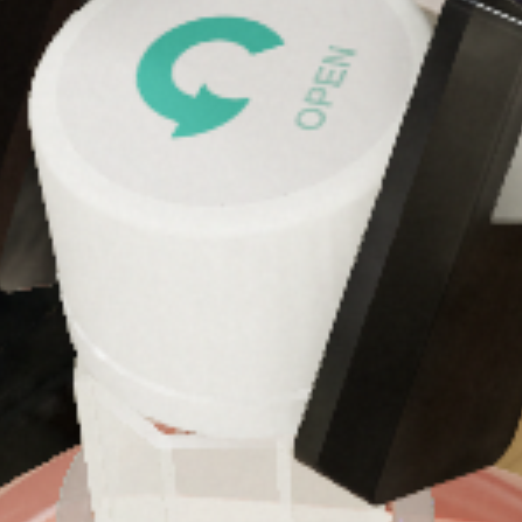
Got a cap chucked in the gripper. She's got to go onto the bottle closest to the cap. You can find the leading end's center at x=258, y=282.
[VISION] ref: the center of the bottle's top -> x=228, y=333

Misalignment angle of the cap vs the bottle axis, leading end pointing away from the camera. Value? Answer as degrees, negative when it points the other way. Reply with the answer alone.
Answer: 3
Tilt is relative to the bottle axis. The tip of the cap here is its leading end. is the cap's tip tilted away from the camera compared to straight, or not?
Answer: yes
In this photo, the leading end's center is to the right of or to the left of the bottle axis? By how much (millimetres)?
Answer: 2.6 mm right
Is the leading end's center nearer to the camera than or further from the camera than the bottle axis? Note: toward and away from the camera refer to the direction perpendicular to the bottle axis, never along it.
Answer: further
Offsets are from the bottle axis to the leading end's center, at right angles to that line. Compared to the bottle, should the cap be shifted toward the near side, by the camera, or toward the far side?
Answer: Toward the near side, 1.3 mm.
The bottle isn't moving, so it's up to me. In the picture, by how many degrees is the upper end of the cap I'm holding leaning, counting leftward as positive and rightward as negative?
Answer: 2°
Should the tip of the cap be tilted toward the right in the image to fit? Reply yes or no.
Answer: no
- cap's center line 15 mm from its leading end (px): x=242, y=151
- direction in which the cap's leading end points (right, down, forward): [0.20, 0.63, 0.75]
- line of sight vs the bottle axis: 43 deg
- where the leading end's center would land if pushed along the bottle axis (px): x=260, y=319
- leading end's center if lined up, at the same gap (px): x=226, y=296
